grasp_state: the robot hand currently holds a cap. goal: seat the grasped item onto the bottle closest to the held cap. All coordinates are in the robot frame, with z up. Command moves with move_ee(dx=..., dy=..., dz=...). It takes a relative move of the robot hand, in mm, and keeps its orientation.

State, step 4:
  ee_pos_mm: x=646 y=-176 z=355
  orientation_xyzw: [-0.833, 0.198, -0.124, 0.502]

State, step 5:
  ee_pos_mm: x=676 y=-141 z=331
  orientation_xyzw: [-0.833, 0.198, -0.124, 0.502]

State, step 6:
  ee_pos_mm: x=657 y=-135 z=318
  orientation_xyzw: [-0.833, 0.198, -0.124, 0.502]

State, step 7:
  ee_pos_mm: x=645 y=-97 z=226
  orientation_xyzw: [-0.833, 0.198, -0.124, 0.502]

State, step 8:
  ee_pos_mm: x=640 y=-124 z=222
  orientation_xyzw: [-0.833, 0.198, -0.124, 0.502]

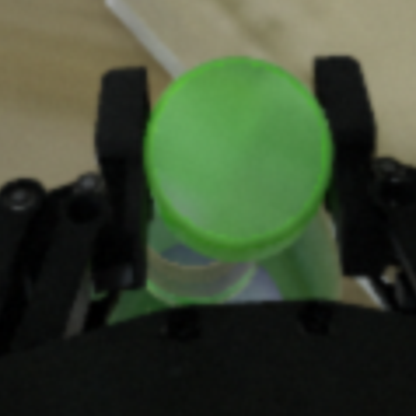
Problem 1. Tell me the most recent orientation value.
[-0.833, 0.198, -0.124, 0.502]
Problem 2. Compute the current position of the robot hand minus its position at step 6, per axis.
x=-17 y=11 z=-96
